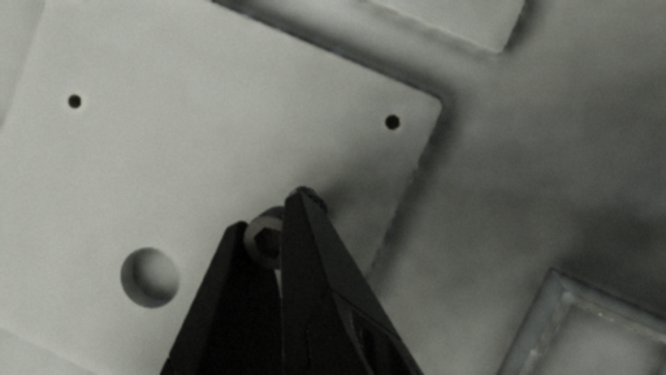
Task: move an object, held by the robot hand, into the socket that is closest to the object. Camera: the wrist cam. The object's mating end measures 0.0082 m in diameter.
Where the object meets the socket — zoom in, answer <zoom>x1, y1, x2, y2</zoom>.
<zoom>220, 150, 360, 290</zoom>
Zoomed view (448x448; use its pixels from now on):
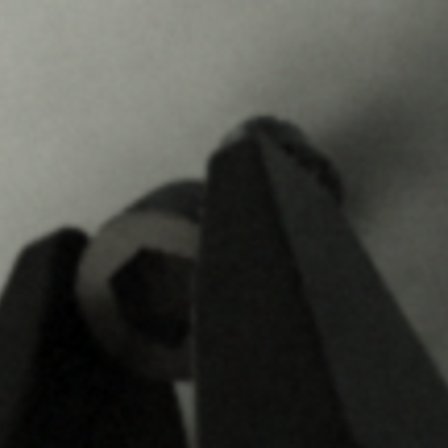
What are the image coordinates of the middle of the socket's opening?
(268, 170)
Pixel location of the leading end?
(295, 188)
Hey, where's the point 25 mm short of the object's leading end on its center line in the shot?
(175, 284)
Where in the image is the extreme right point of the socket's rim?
(320, 171)
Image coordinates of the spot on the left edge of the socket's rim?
(215, 169)
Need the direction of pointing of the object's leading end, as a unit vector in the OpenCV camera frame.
[0.31, -0.24, 0.92]
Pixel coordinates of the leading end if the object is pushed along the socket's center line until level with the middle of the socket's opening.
(302, 182)
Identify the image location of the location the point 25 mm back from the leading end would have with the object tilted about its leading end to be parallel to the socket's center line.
(235, 242)
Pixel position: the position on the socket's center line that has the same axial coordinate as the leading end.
(260, 176)
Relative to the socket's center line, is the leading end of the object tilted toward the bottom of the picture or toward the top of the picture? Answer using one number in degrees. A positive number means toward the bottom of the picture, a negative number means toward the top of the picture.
-7
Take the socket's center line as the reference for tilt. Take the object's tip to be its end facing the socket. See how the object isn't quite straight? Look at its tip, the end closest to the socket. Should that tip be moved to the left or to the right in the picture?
Left
